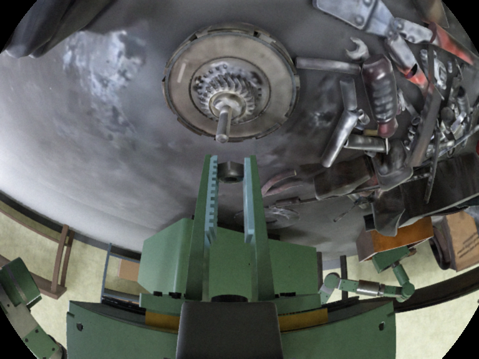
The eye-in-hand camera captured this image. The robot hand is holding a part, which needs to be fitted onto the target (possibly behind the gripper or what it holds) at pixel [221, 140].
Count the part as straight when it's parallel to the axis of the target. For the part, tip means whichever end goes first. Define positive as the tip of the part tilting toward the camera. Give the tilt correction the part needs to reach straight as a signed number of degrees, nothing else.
-11
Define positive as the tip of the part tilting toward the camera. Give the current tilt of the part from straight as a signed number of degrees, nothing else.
11
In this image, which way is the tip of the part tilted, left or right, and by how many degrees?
Left, 5 degrees
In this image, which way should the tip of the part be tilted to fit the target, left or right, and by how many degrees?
Right, 5 degrees
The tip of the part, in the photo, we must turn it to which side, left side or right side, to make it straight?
right
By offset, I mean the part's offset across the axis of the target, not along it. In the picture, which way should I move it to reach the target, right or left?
left
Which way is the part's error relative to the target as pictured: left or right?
Right
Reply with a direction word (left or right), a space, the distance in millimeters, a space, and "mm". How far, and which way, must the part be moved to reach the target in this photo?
left 7.8 mm
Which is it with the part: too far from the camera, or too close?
Too far from the camera, 2.1 mm.
